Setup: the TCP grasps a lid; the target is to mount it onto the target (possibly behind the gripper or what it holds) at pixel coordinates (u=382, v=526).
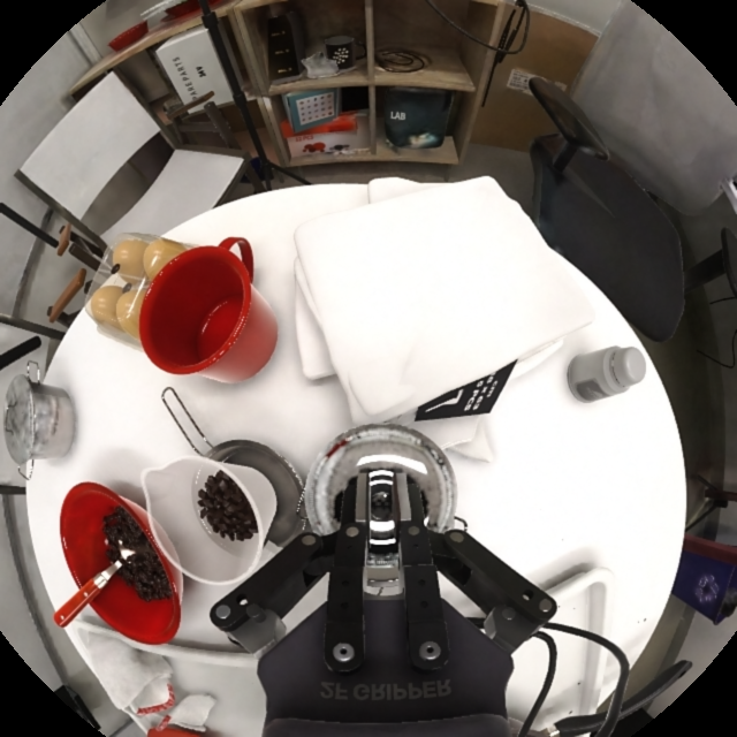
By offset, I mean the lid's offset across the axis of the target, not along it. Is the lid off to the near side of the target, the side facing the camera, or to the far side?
near
